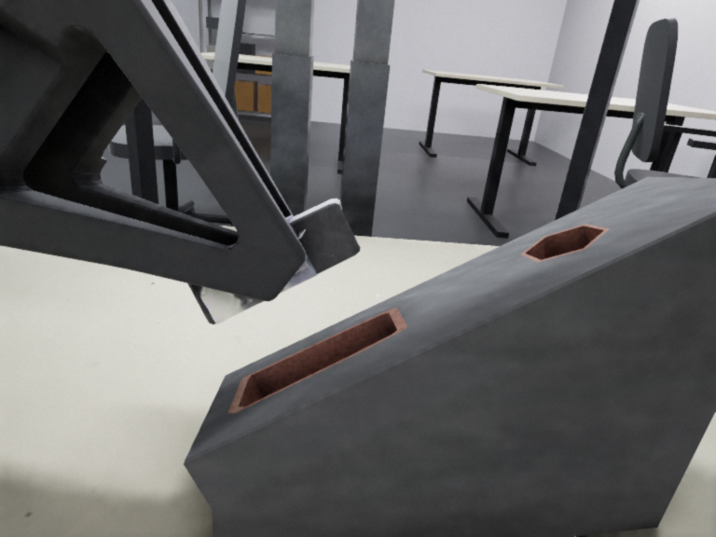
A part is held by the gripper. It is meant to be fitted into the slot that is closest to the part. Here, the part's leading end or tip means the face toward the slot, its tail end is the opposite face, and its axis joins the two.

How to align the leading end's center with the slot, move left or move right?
Left
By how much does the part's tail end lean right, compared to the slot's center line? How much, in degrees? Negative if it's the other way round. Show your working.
Leading end at (288, 283)
10 mm back along its center line: (270, 248)
If it were straight, that would be at (270, 248)
The difference has a component of 0.2 px left
At about 4.03 px/mm, that's 0.2 / 4.03 = 0.0 mm
Its tail end leans asin(0.0 / 10) = 0° that way
So: 0
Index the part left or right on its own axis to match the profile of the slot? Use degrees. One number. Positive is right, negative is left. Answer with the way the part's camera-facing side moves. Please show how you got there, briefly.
Across its leading end, its midline runs from (216, 317) to (360, 248)
Matched to the slot, that would run from (217, 317) to (360, 248)
So it's rolled about 1° right
So: -1
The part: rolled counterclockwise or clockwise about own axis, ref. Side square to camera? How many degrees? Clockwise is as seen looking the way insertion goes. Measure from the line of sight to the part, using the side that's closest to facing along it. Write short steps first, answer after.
Across its leading end, its midline runs from (216, 317) to (360, 248)
Square to the camera, that would run from (215, 320) to (358, 247)
So it's rolled about 8° clockwise
So: Clockwise, 8°
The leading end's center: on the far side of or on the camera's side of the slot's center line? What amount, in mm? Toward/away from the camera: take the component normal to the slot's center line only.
Far side, 6.5 mm
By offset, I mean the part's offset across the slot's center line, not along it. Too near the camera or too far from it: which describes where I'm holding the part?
Too far from it.
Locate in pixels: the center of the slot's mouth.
(318, 357)
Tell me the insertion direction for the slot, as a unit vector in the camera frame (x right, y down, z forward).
[0.42, 0.88, 0.21]
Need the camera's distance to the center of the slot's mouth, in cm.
12.4 cm
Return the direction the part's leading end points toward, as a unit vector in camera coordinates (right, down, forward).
[0.42, 0.88, 0.21]
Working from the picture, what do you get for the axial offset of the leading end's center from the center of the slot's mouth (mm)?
18.9 mm
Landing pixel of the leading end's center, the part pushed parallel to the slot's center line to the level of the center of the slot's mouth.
(320, 346)
